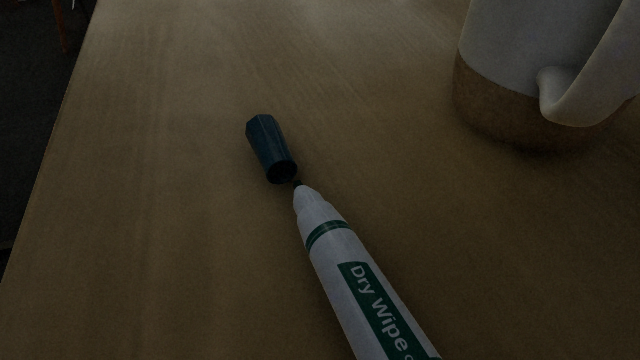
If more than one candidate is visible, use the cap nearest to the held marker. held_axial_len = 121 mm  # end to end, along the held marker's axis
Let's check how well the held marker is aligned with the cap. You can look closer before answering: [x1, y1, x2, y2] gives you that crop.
[230, 140, 340, 250]
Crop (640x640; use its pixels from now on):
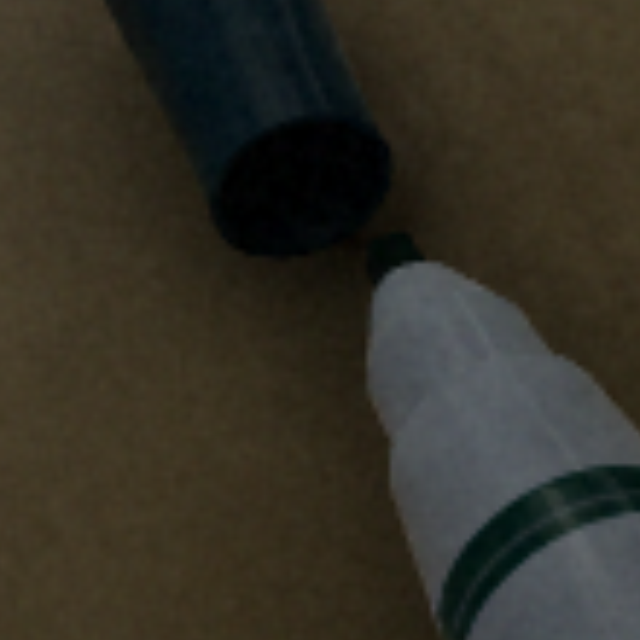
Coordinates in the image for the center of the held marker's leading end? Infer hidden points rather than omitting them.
[382, 251]
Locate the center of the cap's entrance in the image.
[302, 188]
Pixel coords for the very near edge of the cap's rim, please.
[275, 131]
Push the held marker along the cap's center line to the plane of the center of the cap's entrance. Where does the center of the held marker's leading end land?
[355, 194]
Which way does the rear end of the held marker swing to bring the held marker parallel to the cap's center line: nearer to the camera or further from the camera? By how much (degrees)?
Further, 9 degrees
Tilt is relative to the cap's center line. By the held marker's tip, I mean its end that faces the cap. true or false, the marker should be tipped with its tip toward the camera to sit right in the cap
true
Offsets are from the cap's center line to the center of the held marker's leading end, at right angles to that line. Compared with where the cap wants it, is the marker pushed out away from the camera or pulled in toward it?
Pushed out
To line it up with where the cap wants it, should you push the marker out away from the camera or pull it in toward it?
Pull in
